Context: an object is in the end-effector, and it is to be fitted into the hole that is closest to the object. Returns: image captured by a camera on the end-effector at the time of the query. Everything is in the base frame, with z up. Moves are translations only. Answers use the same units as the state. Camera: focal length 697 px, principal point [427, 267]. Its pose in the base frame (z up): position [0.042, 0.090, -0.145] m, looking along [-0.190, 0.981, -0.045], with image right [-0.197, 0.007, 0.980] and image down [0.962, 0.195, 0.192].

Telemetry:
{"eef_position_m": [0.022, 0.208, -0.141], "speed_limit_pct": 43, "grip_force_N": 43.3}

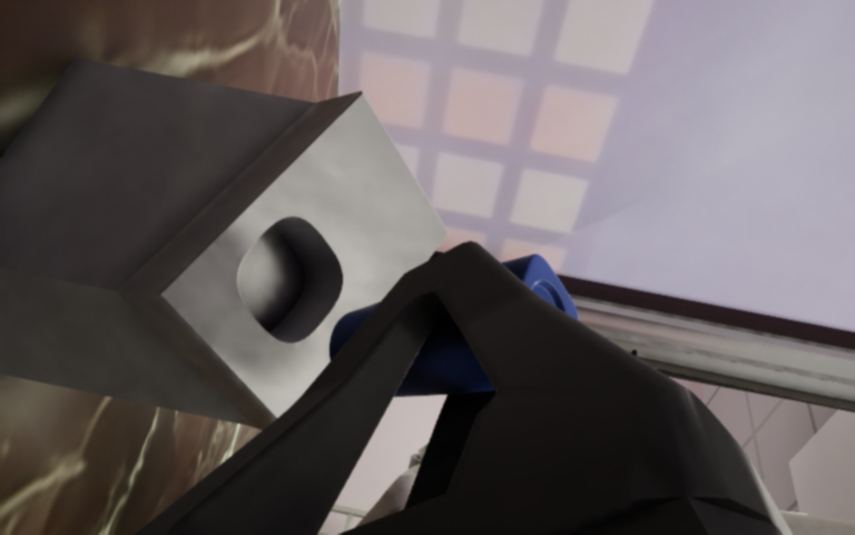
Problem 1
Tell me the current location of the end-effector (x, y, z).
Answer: [0.022, 0.208, -0.141]
